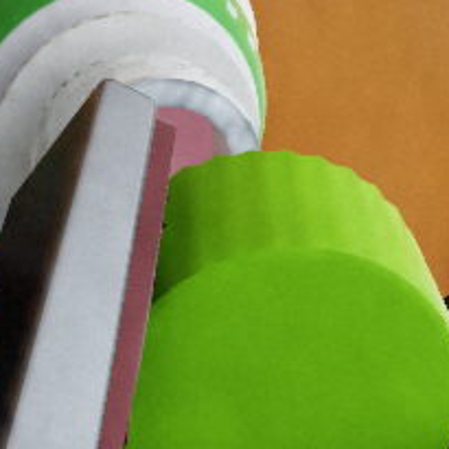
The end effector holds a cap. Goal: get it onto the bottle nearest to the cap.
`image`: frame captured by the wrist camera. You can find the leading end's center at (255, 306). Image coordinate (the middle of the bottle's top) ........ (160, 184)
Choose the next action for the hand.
Swing the cap's tail end 11 deg right and 7 deg up in the image, pivoting on its leading end. Move the cap 0.8 mm up in the image. Then slide it straight on.
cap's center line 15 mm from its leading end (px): (281, 403)
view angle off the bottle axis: 24 deg
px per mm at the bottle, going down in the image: 8.3
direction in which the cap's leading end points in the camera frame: [-0.16, -0.35, 0.92]
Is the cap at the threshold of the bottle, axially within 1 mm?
no
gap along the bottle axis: 33.4 mm
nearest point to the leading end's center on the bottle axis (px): (256, 297)
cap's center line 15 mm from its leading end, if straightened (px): (316, 378)
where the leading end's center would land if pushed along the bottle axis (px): (160, 191)
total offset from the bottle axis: 0.8 mm
